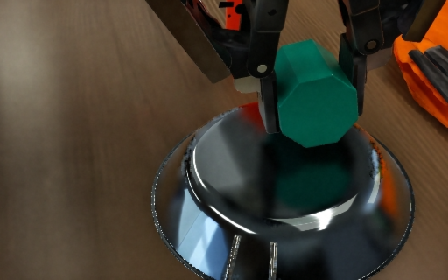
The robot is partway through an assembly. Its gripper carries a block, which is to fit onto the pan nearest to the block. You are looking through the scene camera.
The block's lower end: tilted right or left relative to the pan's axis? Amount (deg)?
right, 6°
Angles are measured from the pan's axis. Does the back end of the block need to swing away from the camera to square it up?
No
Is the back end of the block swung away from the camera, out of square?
Yes
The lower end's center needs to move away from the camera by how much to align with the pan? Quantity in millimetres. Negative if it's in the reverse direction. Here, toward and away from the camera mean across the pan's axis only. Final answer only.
-18.9
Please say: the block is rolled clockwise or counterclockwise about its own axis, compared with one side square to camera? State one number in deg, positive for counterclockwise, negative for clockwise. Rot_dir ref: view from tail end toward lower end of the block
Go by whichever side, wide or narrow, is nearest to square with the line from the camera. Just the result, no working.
+12
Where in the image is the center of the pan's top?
(282, 152)
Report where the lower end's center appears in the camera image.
(311, 123)
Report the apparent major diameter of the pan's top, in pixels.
182 px
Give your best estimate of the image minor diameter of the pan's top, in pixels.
122 px
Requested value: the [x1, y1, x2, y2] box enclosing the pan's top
[192, 99, 374, 221]
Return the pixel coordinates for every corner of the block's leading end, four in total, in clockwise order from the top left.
(286, 107), (319, 101), (340, 142), (303, 149)
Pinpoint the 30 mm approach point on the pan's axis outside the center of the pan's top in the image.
(283, 104)
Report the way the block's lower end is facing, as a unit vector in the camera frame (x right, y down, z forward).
[0.14, 0.81, 0.57]
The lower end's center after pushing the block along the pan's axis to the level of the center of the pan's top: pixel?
(311, 130)
